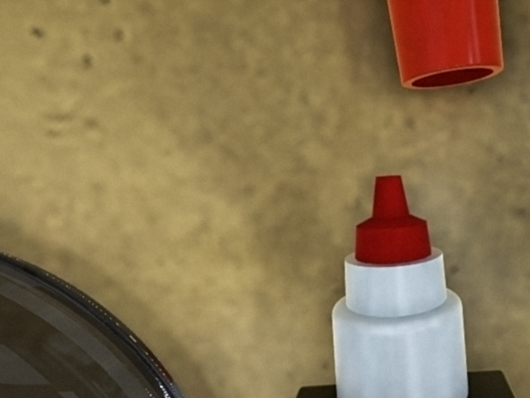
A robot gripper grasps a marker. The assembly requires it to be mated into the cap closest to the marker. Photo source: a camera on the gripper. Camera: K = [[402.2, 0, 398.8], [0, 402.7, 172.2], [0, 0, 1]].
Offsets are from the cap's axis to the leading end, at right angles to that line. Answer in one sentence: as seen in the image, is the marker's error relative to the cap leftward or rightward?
Its error is leftward.
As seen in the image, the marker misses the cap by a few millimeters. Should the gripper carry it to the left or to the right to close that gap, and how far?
To the right, 10.8 mm
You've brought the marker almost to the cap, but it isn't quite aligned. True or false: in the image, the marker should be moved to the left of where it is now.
False
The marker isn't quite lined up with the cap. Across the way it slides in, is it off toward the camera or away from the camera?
toward
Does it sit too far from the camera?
No.
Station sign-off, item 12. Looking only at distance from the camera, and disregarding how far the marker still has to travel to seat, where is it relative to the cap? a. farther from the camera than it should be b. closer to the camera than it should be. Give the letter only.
b
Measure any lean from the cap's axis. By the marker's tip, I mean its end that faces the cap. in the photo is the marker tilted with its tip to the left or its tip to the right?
right
